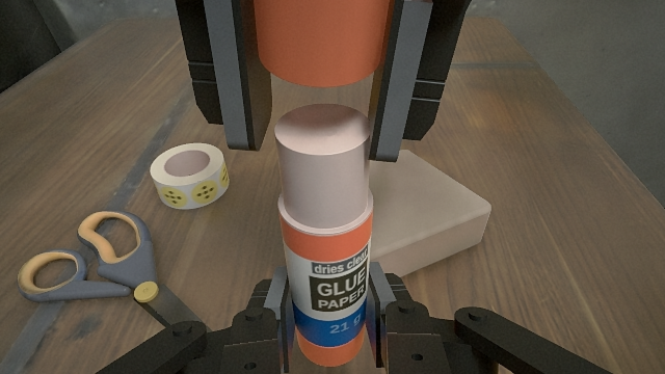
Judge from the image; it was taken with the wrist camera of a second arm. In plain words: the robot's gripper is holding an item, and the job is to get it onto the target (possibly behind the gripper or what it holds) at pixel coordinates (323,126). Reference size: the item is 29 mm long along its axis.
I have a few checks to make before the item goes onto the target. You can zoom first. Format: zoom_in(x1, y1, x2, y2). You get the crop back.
zoom_in(230, 0, 500, 270)
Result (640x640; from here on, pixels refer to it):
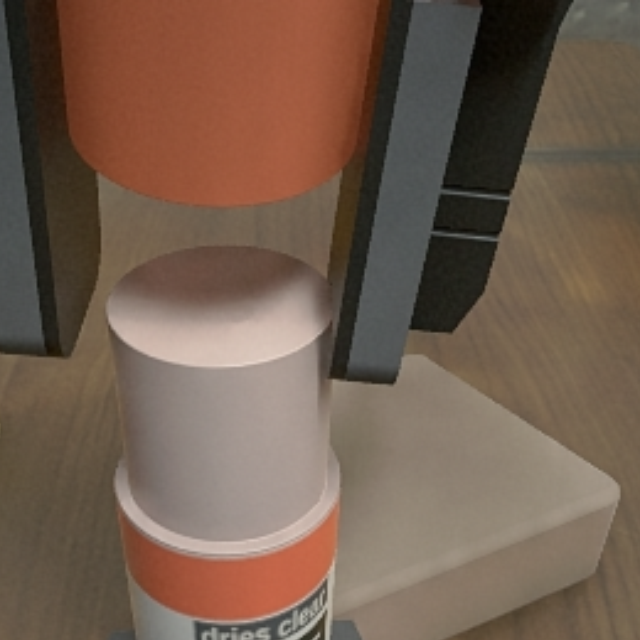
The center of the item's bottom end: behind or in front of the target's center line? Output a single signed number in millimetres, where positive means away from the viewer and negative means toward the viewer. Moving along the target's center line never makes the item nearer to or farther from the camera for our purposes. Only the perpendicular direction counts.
3
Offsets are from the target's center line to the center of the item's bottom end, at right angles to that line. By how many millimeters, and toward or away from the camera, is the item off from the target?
3 mm away from the camera.
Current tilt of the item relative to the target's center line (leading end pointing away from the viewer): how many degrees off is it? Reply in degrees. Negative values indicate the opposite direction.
9
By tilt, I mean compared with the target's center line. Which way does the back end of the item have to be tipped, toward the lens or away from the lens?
Away from the lens
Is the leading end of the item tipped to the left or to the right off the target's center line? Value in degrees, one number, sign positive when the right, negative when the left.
-4
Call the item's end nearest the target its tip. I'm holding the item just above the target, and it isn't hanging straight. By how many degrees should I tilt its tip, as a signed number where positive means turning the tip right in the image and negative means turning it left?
4°
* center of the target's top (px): (221, 299)
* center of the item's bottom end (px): (213, 123)
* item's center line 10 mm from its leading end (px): (217, 16)
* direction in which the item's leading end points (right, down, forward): [-0.05, 0.65, 0.75]
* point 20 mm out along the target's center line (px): (214, 106)
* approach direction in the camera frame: [0.02, 0.76, 0.65]
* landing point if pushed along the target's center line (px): (219, 283)
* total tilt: 10 degrees
